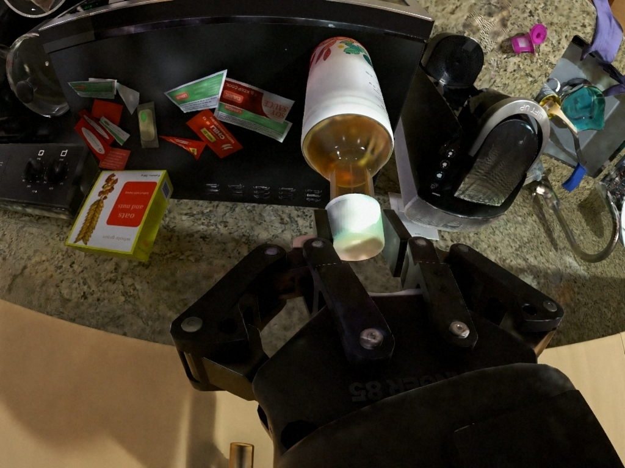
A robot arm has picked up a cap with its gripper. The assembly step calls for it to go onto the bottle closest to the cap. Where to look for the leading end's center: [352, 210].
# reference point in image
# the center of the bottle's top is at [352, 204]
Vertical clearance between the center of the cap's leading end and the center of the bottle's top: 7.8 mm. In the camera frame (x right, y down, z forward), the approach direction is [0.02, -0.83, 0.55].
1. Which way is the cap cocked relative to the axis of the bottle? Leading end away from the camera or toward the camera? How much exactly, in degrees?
toward, 0.8°
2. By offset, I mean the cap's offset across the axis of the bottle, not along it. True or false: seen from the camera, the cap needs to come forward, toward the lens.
False
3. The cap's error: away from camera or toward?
Toward the camera.
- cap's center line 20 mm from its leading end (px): [354, 240]
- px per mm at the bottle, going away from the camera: 1.1
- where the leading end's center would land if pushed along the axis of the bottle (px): [351, 200]
